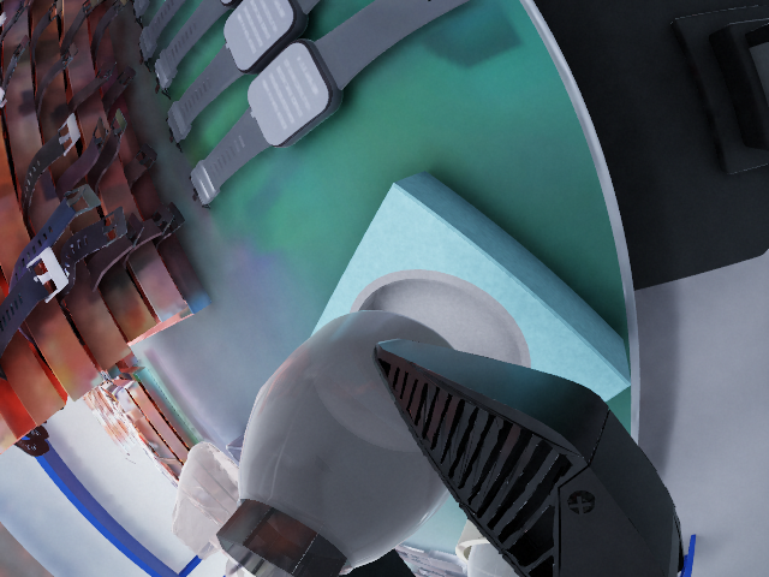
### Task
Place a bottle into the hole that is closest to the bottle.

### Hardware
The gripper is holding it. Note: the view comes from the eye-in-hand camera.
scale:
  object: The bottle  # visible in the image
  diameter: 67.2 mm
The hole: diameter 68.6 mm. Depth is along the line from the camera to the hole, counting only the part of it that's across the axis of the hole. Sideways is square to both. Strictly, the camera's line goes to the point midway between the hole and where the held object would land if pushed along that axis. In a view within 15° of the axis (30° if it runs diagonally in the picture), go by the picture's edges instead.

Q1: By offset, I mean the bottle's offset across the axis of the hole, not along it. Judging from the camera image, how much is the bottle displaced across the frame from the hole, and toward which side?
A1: 8.2 mm toward the left
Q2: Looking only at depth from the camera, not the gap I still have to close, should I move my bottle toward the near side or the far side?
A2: Toward the near side.
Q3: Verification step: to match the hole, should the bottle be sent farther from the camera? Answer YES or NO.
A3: NO
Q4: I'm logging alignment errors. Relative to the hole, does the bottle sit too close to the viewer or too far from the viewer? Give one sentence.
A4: It sits too far from the viewer.
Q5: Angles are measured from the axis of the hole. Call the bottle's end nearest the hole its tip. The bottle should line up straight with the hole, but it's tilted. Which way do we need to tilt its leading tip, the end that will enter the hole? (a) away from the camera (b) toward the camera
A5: b
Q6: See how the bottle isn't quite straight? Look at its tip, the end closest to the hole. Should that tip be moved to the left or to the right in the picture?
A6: Right
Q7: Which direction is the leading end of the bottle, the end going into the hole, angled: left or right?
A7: left
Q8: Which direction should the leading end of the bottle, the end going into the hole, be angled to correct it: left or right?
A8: right
